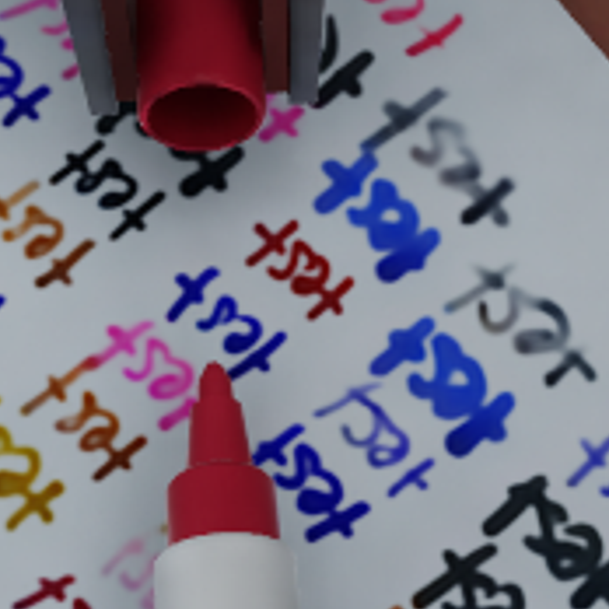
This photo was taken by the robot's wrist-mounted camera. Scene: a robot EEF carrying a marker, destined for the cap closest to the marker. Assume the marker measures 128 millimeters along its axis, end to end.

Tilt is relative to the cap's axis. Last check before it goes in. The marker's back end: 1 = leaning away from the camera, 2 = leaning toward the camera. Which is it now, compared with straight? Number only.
2
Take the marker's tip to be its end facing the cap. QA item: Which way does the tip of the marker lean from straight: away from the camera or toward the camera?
The tip leans 8° away from the camera.
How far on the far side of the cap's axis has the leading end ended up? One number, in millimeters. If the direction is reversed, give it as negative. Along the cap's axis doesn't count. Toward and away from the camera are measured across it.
4.2
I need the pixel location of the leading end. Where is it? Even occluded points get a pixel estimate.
x=213, y=360
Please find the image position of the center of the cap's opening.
x=202, y=117
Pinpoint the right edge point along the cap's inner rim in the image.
x=258, y=115
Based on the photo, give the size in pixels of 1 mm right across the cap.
7.9
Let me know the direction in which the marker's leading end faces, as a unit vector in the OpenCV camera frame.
[-0.06, -0.93, 0.37]
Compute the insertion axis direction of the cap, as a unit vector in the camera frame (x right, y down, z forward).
[-0.05, -0.97, 0.24]
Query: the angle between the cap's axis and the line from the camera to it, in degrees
57
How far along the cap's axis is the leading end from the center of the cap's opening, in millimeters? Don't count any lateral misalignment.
31.2 mm
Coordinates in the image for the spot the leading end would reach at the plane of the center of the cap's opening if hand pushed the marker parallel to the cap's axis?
x=203, y=136
